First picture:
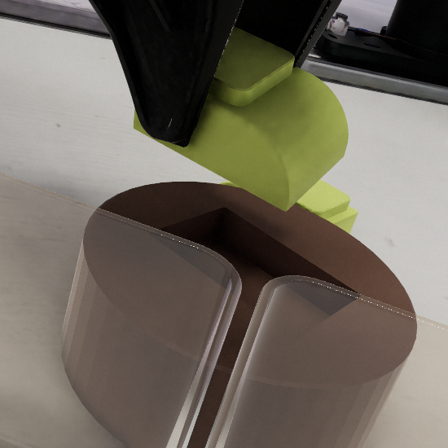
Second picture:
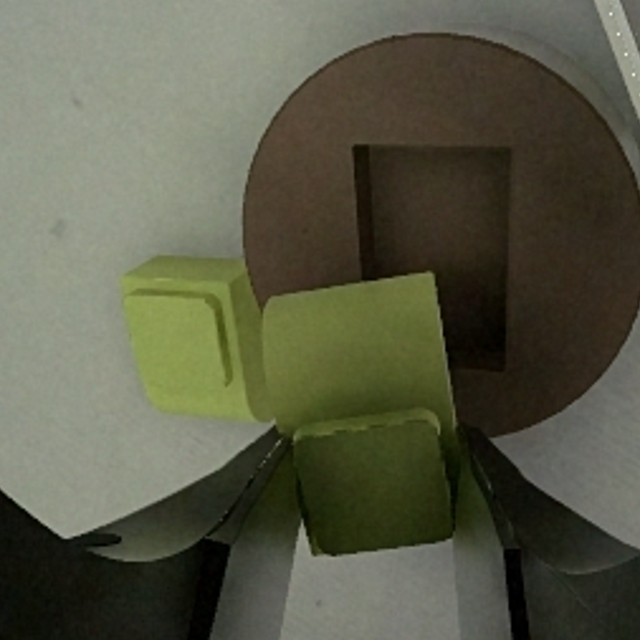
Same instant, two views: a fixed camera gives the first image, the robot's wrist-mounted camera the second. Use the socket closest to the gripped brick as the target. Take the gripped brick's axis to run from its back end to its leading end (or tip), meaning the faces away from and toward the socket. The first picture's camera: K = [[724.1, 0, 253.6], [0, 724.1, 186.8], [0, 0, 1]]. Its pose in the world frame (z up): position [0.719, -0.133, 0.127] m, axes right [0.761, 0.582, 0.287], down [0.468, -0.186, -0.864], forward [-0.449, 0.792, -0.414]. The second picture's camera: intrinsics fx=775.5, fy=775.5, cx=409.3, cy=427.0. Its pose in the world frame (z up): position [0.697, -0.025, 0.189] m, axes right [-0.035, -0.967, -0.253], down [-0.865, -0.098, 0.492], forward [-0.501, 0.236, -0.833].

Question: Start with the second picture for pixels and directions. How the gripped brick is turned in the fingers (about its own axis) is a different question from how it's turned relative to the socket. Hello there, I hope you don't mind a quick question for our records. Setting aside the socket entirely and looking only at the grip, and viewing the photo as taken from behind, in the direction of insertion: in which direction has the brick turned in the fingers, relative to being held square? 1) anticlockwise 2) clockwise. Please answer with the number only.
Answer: 1

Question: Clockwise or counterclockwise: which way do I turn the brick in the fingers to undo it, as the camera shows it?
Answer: clockwise

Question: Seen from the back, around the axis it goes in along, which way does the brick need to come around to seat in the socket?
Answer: Clockwise

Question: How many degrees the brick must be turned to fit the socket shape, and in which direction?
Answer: 8° clockwise

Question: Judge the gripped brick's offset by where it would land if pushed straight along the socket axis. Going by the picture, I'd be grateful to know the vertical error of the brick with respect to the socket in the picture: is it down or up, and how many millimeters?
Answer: Down, 20.4 mm

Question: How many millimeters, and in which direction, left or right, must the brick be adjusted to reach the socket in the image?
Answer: 6.2 mm, right

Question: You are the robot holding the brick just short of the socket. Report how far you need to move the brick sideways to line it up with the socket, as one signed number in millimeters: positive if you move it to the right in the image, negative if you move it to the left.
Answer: +6.2 mm

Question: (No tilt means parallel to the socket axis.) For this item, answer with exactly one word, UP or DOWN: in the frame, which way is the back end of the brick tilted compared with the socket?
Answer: UP

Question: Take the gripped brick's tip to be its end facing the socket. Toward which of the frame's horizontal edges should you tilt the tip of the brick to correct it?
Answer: Toward the top edge

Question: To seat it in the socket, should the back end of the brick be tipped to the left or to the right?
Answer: left

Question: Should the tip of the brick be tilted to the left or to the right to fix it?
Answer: The tip should be tilted to the right.
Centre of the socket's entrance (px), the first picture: x=255, y=264
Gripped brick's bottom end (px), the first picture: x=240, y=142
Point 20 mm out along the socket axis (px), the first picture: x=278, y=198
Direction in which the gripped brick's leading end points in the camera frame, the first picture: [-0.17, 0.77, 0.62]
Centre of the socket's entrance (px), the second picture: x=432, y=264
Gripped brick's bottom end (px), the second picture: x=373, y=396
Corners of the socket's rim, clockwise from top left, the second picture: x=352, y=144, x=511, y=146, x=504, y=372, x=366, y=361
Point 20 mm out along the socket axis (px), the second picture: x=408, y=296
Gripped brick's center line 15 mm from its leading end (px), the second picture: x=369, y=430
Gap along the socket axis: 24.8 mm
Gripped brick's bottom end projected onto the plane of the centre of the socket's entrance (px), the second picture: x=404, y=347
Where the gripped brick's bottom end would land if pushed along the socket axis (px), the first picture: x=215, y=220

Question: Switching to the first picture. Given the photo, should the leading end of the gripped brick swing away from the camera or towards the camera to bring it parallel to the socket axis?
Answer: Towards

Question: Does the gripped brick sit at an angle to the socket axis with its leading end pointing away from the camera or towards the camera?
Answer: Away
